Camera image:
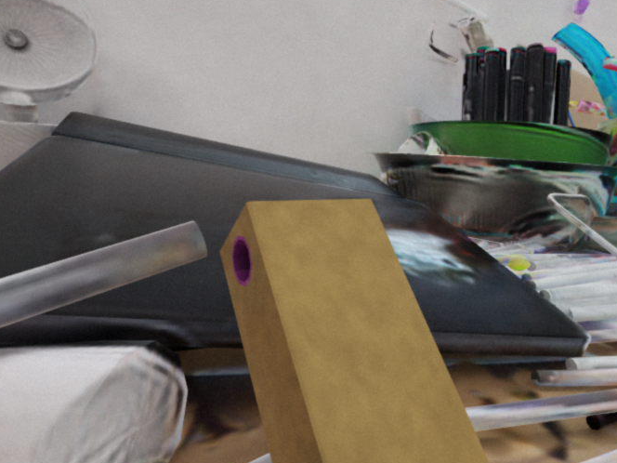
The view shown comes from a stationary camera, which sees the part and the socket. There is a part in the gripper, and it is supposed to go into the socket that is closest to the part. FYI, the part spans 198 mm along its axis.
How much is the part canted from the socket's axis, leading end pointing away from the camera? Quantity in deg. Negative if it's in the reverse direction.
-6

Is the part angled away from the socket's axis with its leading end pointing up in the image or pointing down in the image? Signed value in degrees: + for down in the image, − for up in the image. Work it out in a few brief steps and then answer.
Leading end at (200, 238)
20 mm back along its center line: (80, 277)
If it were straight, that would be at (74, 247)
The difference has a component of 30.5 px down in the image
At about 6.25 px/mm, that's 30.5 / 6.25 = 4.9 mm
Its tail end leans asin(4.9 / 20) = 14° that way, so its leading end points up in the image
=> -14

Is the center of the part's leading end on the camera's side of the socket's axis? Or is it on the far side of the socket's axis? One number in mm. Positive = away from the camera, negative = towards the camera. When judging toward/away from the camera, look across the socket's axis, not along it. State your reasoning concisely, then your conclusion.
Leading end at (200, 238), socket at (241, 260)
Gap along the axis ≈ 6.7 mm
Pushed straight in, it lands at (235, 236)
Its miss has a component of 4.4 px away from the camera
Scale that way ≈ 1.95 px/mm
Offset = 4.4 / 1.95 = 2.3 mm
=> 2.3

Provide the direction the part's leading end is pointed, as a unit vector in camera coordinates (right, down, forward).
[0.84, -0.29, 0.46]
